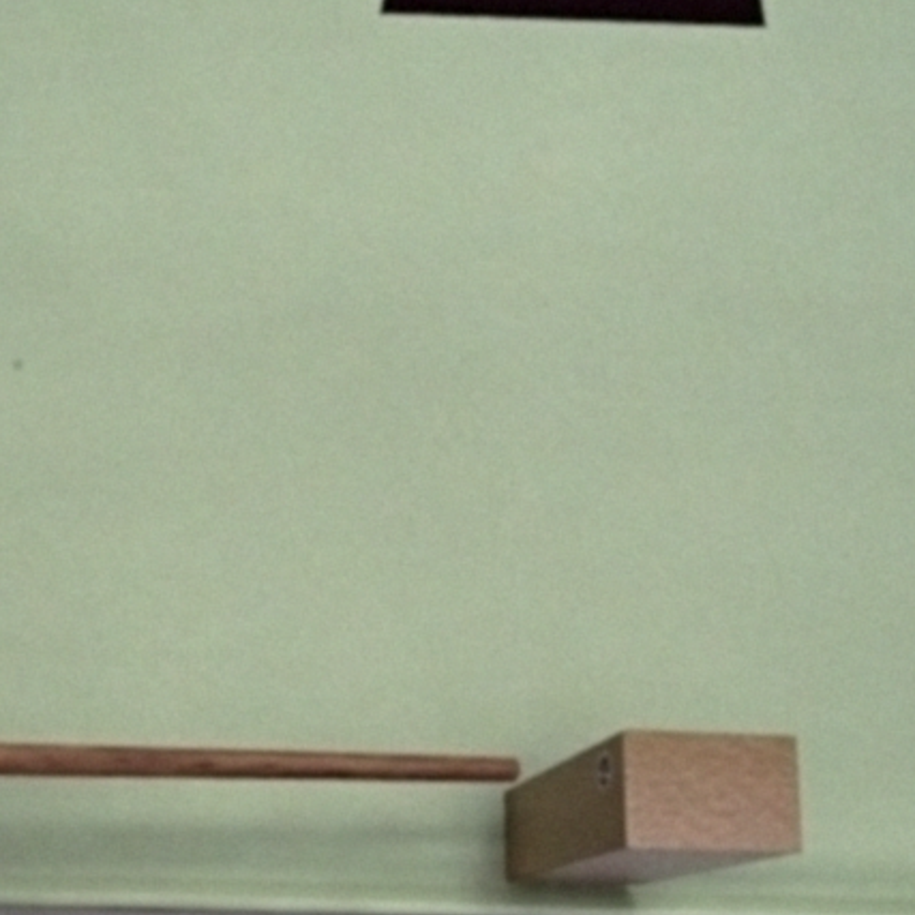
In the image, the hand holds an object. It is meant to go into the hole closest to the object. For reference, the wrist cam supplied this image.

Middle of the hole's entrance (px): (603, 771)
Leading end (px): (515, 769)
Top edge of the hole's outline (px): (604, 755)
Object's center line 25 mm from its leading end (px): (399, 767)
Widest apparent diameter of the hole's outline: 32 px
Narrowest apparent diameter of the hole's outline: 12 px
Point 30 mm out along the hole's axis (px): (451, 765)
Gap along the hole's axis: 14.7 mm
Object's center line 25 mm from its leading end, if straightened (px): (391, 765)
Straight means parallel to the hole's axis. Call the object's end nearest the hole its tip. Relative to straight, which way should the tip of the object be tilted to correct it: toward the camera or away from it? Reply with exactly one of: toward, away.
toward
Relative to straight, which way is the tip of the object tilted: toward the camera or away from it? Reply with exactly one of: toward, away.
away
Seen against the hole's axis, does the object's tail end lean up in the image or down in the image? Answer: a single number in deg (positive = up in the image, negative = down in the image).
-1
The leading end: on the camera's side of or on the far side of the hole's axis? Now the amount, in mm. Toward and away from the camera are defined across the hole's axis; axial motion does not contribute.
8.2 mm to the far side
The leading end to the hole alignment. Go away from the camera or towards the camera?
Towards
